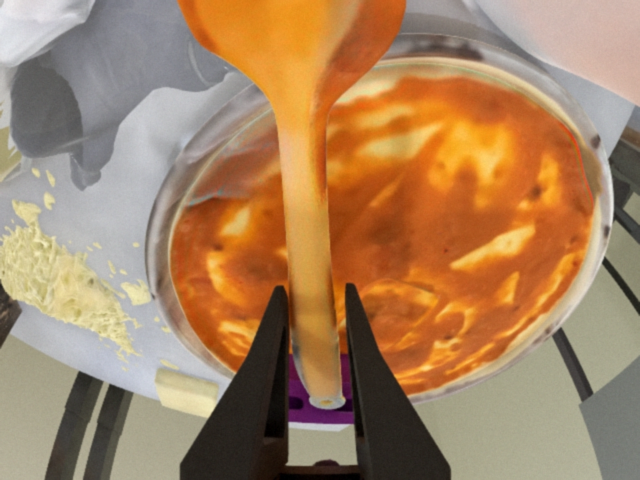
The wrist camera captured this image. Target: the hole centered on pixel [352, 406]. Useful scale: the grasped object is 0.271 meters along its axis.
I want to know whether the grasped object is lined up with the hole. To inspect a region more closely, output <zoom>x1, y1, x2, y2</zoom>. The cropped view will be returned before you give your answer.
<zoom>250, 340, 390, 480</zoom>
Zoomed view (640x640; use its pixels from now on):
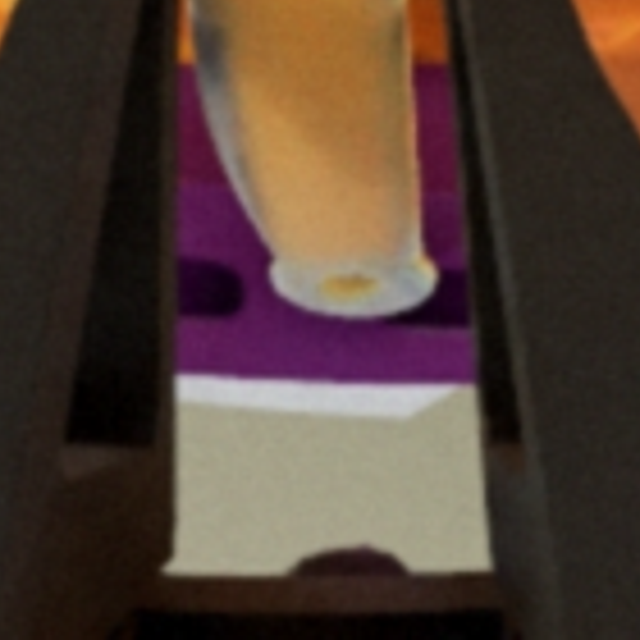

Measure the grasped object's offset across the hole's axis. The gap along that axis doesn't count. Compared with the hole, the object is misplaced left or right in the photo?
Left

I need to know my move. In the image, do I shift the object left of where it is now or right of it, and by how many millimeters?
Right of it, 15.9 mm

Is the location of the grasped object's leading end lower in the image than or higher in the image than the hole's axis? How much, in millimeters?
Lower, 0.4 mm

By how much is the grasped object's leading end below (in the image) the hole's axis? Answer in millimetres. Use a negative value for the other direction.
0.4

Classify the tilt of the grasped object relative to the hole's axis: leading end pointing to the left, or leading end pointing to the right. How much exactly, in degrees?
Right, 6°

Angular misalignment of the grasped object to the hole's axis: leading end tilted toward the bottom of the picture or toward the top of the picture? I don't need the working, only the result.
Down

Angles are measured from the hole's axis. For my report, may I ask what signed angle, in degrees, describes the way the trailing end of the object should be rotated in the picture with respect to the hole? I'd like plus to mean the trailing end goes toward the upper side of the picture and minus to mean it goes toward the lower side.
-26°

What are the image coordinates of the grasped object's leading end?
(358, 308)

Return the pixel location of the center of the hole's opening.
(469, 301)

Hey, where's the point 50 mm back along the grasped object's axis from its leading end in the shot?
(328, 128)

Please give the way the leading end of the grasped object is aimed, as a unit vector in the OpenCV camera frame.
[0.09, 0.84, 0.54]

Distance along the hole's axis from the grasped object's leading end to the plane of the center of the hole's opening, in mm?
Unclear from nearly end-on: about 0 to 19 mm. A side view would settle it.

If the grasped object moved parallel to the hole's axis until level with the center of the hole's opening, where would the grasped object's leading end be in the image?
(357, 307)

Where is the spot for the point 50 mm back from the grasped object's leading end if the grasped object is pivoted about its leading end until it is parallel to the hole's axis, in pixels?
(383, 323)
